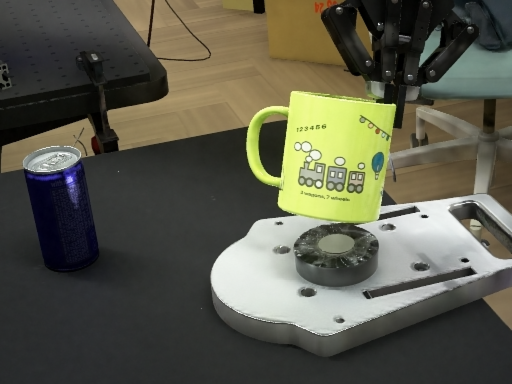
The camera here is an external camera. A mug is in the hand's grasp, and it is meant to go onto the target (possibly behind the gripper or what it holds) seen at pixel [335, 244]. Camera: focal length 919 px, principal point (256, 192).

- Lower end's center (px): (327, 212)
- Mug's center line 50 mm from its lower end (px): (336, 153)
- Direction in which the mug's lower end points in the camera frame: [-0.12, 0.98, 0.15]
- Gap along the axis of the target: 29.6 mm
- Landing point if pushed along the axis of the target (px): (329, 243)
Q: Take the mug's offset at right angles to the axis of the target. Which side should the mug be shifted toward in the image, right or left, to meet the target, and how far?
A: Right, 5.6 mm
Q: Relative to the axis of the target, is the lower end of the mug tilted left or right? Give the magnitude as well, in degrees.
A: Left, 10°
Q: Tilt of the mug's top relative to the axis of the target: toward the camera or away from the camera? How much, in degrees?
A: Away, 21°
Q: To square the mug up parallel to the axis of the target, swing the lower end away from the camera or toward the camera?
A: Away
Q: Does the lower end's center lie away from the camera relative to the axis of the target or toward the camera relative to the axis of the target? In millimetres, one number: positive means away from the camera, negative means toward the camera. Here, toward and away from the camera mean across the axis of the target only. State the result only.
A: 2.3
